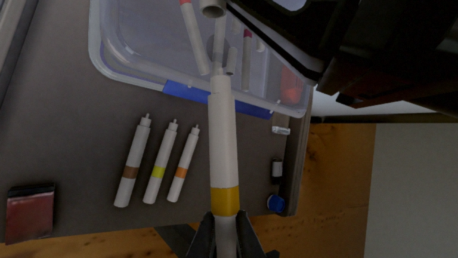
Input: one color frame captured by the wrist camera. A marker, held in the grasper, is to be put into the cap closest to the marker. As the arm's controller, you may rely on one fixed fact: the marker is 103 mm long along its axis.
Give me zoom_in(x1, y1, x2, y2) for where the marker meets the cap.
zoom_in(140, 0, 320, 180)
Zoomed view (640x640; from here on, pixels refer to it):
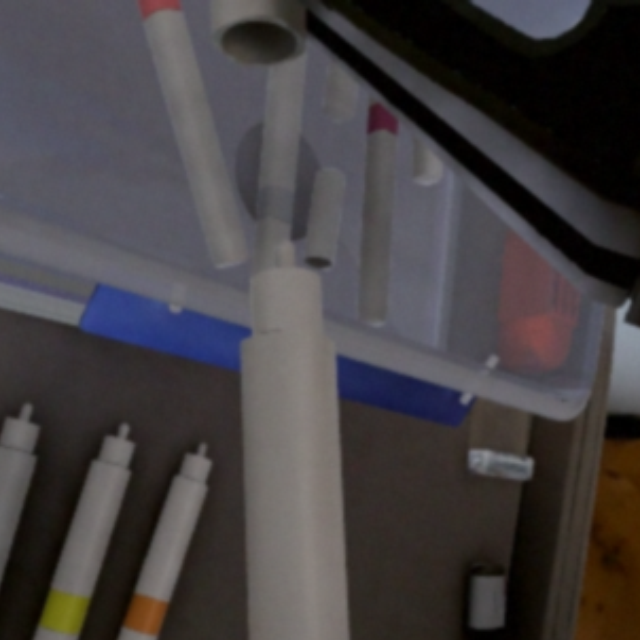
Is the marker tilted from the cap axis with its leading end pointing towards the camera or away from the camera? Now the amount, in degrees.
Away, 10°
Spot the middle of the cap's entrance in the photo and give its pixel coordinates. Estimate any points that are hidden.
[259, 43]
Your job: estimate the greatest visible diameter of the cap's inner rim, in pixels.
76 px
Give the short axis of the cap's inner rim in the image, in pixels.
43 px
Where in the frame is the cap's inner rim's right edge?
[297, 44]
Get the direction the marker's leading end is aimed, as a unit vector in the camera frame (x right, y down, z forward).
[-0.04, -0.99, 0.12]
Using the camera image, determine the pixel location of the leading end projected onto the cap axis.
[261, 240]
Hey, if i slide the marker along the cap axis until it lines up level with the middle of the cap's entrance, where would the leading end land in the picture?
[282, 42]
